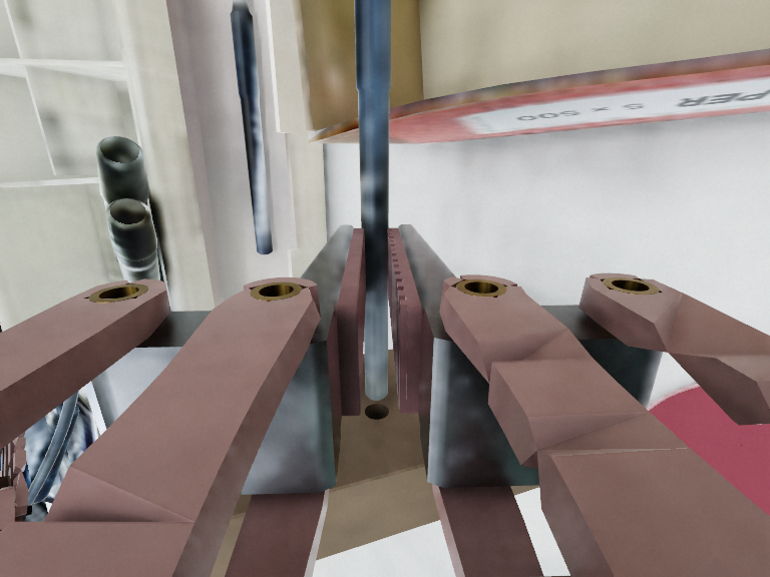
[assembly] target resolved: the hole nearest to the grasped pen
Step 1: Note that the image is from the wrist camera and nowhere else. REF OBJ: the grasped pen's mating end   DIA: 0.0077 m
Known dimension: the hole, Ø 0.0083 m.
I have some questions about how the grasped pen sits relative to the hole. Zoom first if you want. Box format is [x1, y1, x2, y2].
[300, 290, 440, 430]
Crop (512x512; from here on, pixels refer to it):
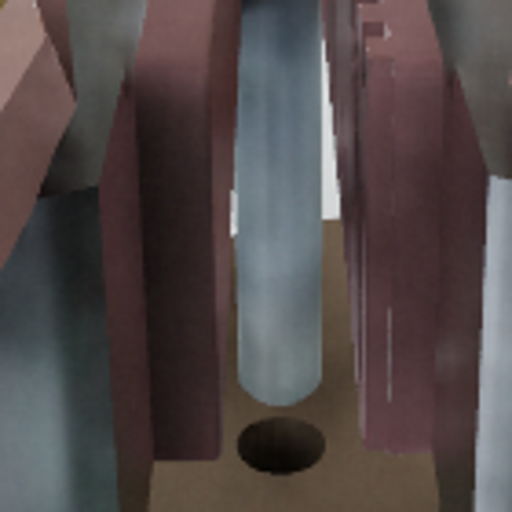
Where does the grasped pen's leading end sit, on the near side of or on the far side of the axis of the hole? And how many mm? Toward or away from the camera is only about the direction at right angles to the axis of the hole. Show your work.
Leading end at [280, 384], hole at [281, 444]
Gap along the axis ≈ 5.0 mm
Pushed straight in, it lands at [280, 428]
Its miss has a component of 16.6 px to the far side
Scale that way ≈ 6.72 px/mm
Offset = 16.6 / 6.72 = 2.5 mm
So: 2.5 mm to the far side
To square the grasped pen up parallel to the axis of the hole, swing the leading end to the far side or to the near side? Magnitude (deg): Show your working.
Leading end at [280, 384]
30 mm back along its center line: [277, 104]
If it were straight, that would be at [281, 93]
The difference has a component of 10.8 px to the near side
At about 4.8 px/mm, that's 10.8 / 4.8 = 2.3 mm
Its back end leans asin(2.3 / 30) = 4° that way, so its leading end points to the far side
So: 4 deg to the near side
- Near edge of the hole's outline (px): [281, 474]
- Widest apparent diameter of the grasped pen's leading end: 82 px
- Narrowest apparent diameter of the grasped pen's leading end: 54 px
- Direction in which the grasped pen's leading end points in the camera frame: [0.00, 0.91, 0.42]
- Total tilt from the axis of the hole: 4 deg
